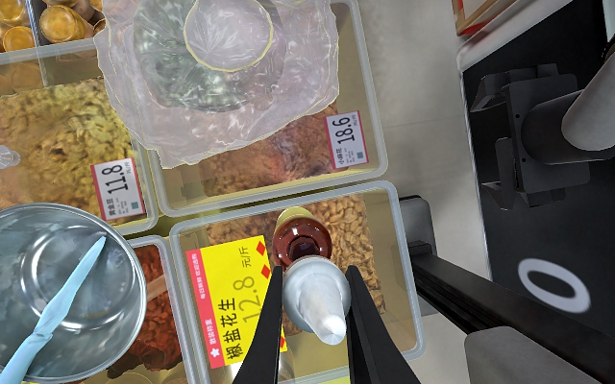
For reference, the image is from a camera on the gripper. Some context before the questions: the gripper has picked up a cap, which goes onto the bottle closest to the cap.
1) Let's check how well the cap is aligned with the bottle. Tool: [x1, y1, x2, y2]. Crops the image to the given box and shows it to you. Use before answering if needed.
[190, 154, 420, 384]
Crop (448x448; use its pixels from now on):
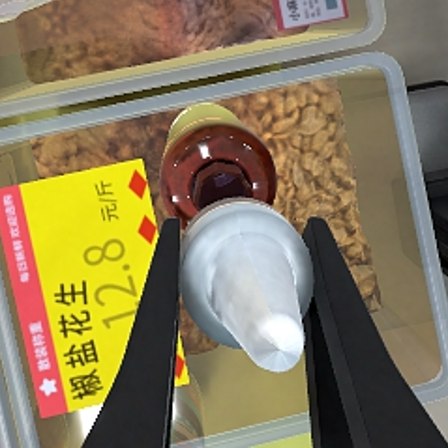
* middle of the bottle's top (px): (223, 199)
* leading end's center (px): (238, 258)
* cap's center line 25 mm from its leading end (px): (251, 285)
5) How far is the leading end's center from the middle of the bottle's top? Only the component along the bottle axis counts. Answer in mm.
Hard to tell when looking along the axis: probably 79 to 102 mm. A side view would settle it.
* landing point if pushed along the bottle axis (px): (218, 184)
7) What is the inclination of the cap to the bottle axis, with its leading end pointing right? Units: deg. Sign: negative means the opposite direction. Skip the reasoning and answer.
-0.7
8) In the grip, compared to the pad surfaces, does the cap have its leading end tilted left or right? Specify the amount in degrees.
0.9° left
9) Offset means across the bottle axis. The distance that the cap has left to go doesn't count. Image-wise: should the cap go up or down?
Down
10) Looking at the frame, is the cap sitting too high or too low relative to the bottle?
Too high
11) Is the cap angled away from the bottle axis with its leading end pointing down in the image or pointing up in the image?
down
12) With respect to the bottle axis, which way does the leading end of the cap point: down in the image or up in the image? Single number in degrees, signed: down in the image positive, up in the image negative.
6.6
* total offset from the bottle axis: 6 mm
